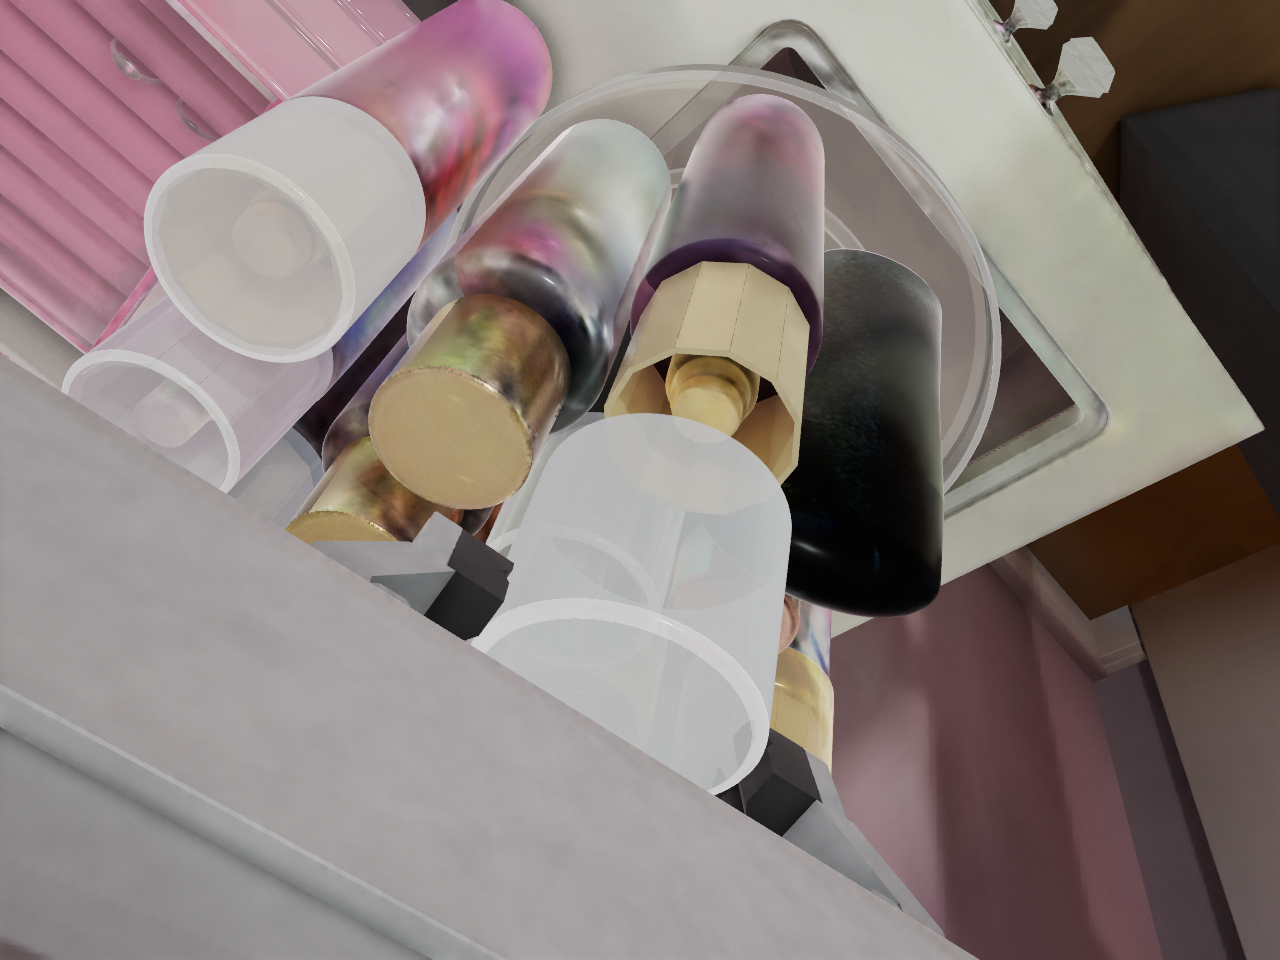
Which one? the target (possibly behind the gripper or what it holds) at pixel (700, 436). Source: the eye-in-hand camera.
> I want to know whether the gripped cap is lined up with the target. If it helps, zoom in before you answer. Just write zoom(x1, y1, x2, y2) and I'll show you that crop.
zoom(400, 230, 1050, 880)
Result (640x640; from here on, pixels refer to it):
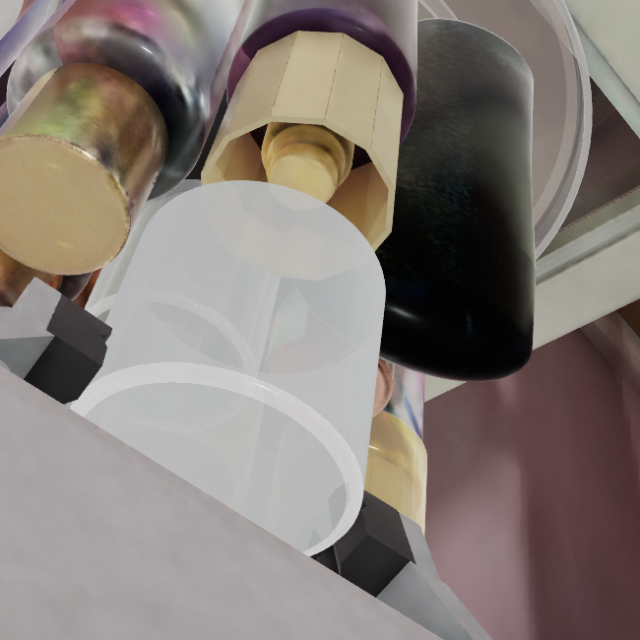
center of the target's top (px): (296, 202)
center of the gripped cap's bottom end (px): (258, 284)
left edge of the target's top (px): (200, 179)
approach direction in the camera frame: [0.18, -0.59, 0.79]
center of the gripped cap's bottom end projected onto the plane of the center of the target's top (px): (280, 201)

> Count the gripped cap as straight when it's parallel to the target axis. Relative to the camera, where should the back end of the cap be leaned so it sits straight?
Toward the camera

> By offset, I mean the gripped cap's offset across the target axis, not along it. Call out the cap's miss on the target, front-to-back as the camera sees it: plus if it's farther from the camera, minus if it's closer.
+0.7 mm

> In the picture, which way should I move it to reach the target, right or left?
right

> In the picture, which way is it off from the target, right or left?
left

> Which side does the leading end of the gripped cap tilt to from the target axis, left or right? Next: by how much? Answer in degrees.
right, 1°
